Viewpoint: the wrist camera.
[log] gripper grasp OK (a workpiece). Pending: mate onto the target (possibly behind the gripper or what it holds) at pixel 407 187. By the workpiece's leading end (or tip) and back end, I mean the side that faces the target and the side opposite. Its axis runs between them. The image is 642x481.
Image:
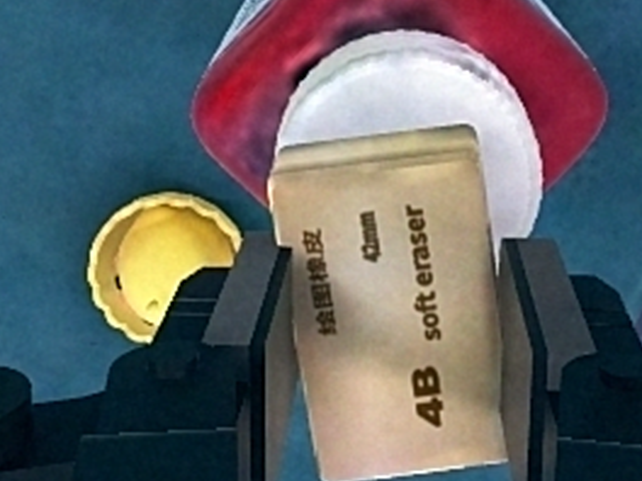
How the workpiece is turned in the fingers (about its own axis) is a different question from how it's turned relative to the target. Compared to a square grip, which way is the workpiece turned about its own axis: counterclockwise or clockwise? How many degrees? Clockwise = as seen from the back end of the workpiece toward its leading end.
Counterclockwise, 9°

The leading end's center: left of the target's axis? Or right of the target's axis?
Left

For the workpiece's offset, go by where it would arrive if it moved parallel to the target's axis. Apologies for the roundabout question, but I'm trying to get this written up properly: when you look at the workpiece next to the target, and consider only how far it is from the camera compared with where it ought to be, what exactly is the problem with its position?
It's too far from the camera
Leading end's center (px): [397, 284]
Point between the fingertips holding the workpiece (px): [397, 325]
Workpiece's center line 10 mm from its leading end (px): [397, 316]
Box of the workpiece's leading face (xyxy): [274, 120, 514, 438]
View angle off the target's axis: 19°
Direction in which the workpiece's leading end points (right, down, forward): [0.02, -0.24, 0.97]
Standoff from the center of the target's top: 12.8 mm
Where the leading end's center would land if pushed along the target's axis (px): [395, 249]
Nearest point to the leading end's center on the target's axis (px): [410, 218]
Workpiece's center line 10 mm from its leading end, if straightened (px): [399, 316]
